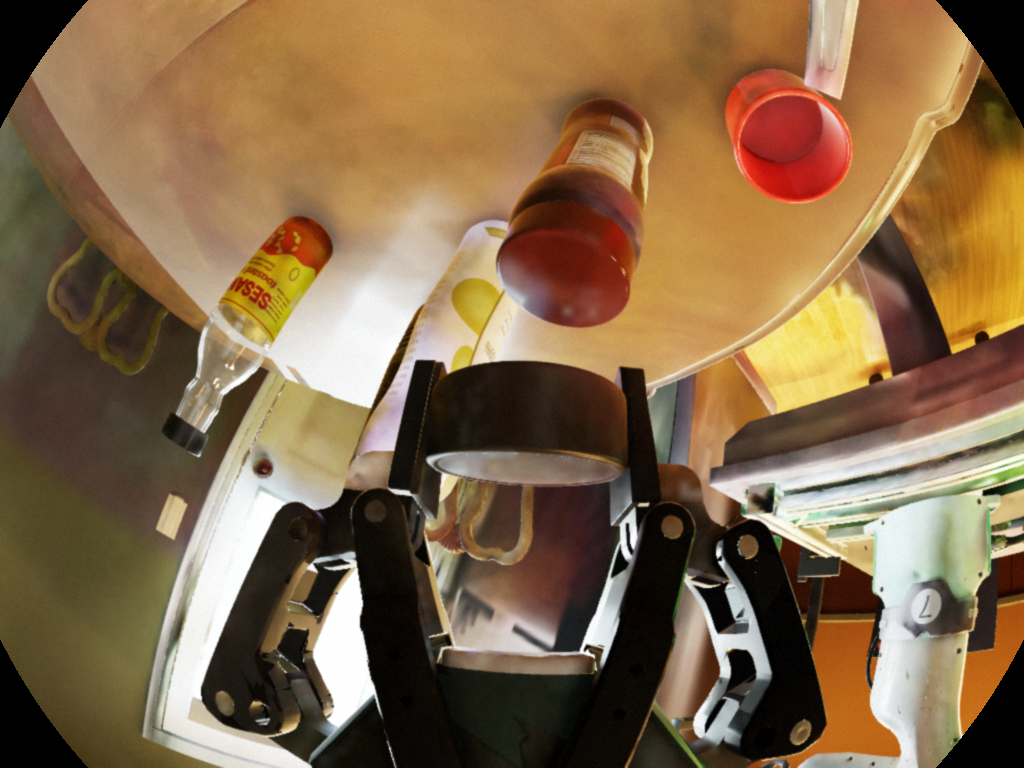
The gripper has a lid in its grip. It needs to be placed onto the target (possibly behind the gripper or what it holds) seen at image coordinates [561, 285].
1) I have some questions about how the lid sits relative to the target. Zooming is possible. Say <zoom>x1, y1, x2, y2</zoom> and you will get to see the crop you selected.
<zoom>320, 150, 730, 560</zoom>
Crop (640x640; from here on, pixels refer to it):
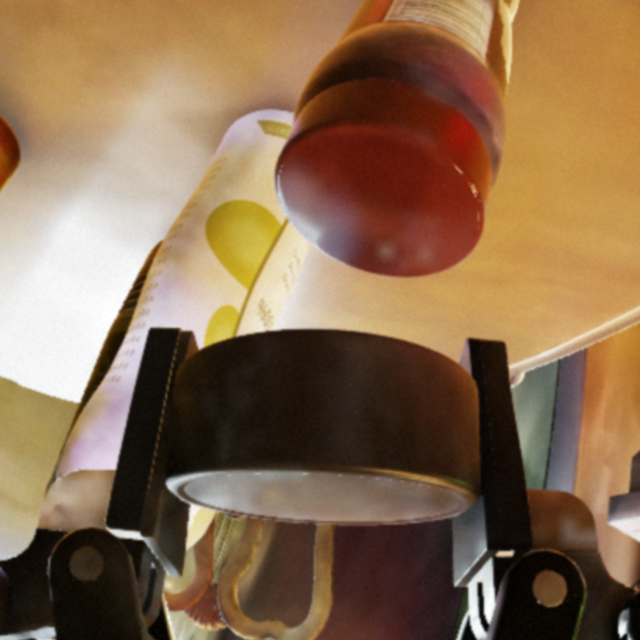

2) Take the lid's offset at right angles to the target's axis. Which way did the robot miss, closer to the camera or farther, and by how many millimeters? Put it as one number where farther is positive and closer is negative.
+7 mm

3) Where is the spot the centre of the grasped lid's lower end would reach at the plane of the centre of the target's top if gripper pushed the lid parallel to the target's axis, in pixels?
(376, 237)

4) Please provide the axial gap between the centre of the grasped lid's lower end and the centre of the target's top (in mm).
35 mm

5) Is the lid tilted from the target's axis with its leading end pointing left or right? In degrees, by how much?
Left, 15°

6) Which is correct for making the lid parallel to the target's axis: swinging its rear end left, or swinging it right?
Left

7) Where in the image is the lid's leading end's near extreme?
(353, 327)

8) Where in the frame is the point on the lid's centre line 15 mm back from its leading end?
(323, 480)

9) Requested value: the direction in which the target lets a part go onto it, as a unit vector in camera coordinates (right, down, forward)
[0.30, -0.84, 0.45]

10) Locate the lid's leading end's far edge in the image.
(310, 432)

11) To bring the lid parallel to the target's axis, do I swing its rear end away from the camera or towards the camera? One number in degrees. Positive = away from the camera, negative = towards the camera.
-5

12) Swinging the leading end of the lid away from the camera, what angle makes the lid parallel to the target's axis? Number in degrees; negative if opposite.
5
